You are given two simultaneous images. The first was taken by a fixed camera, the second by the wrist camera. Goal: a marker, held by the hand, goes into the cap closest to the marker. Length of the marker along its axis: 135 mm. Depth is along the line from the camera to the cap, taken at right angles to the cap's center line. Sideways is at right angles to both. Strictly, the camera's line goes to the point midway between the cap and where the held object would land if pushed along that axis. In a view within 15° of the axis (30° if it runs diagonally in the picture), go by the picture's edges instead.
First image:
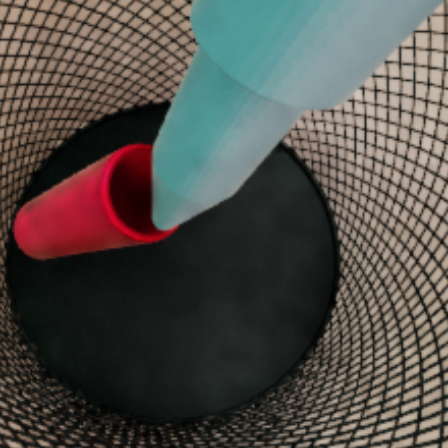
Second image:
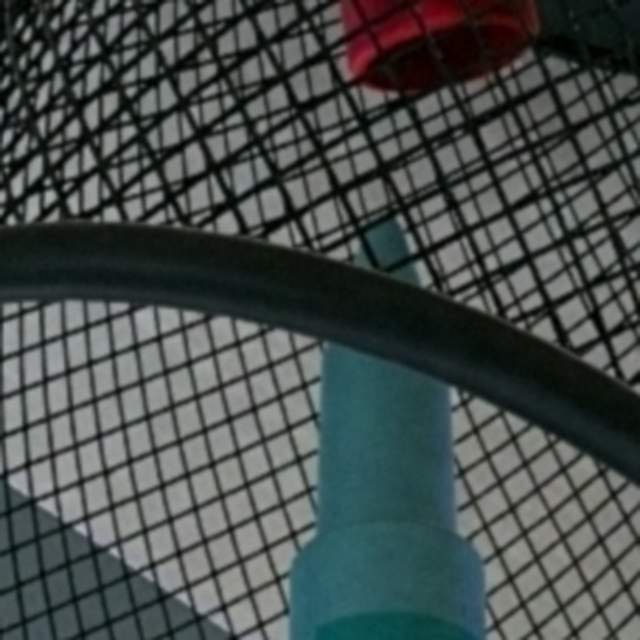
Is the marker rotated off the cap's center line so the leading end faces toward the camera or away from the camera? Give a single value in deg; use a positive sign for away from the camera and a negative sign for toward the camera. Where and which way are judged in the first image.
11
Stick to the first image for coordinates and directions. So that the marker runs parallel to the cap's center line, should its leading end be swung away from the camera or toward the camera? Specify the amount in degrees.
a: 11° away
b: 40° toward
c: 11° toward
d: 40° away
c
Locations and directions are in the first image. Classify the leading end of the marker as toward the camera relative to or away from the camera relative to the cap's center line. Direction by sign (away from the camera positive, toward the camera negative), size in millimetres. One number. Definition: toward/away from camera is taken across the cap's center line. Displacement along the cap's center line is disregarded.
-7.0
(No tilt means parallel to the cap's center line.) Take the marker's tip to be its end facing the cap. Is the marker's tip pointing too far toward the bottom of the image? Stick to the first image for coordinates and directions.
Yes
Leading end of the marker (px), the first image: [163, 221]
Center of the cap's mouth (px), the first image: [147, 191]
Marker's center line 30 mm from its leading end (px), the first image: [252, 78]
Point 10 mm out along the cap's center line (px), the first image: [185, 179]
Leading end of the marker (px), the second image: [383, 225]
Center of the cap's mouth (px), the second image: [444, 58]
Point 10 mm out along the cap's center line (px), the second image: [464, 175]
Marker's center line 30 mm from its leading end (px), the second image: [386, 516]
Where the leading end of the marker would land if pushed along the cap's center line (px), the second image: [360, 92]
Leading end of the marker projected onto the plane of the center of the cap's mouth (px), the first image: [119, 232]
